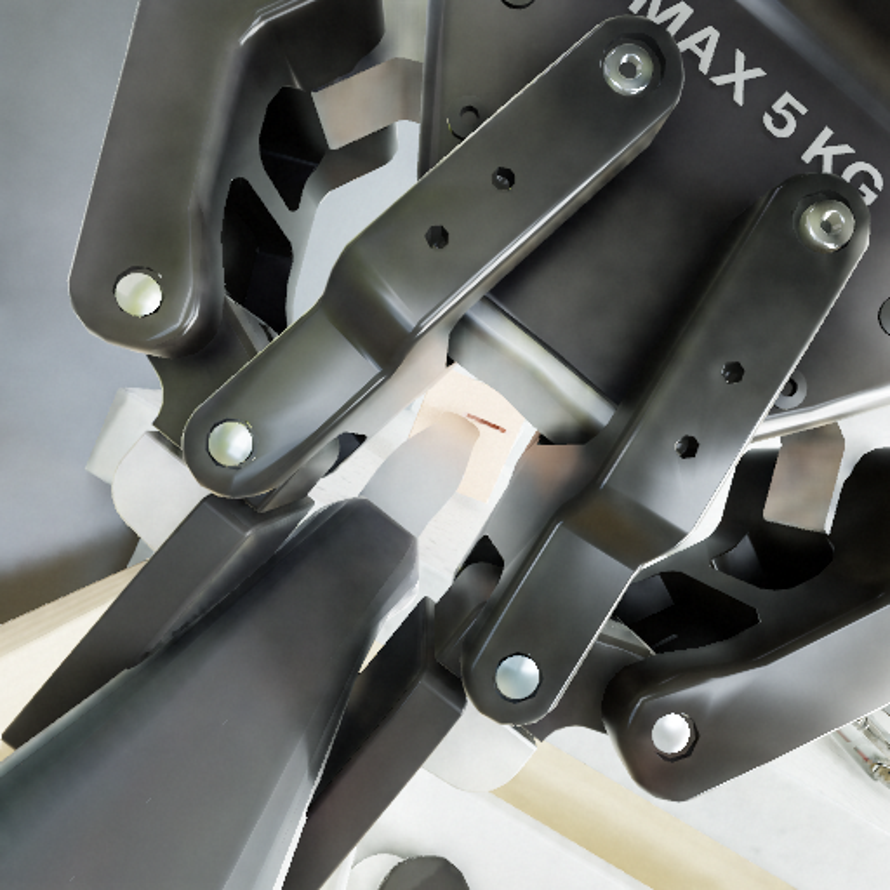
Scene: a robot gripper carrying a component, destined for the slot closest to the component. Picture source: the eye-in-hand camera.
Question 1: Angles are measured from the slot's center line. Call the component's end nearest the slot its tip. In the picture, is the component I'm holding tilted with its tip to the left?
No

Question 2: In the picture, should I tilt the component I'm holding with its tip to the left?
Yes

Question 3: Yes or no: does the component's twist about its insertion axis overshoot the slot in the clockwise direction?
Yes

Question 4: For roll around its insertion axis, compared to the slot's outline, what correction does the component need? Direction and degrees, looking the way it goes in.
Counterclockwise 8°

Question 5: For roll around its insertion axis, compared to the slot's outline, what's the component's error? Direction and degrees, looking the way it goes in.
Clockwise 8°

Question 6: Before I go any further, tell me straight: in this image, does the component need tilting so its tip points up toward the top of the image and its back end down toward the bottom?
No

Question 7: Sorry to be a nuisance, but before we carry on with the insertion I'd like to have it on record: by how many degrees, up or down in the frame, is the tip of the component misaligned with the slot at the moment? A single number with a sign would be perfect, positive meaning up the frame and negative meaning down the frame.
+6°

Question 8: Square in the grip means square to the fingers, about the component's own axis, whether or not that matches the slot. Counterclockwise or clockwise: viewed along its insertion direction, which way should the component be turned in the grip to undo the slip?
It should be turned clockwise in the grip.

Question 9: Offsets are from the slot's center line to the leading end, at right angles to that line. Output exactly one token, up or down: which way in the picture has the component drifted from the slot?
up

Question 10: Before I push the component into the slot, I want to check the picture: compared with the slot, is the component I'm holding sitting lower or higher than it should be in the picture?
higher

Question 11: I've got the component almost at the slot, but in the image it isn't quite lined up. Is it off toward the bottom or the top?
top

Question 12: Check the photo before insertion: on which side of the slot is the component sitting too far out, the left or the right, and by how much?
The left, 15.3 mm

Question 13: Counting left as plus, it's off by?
15.3 mm
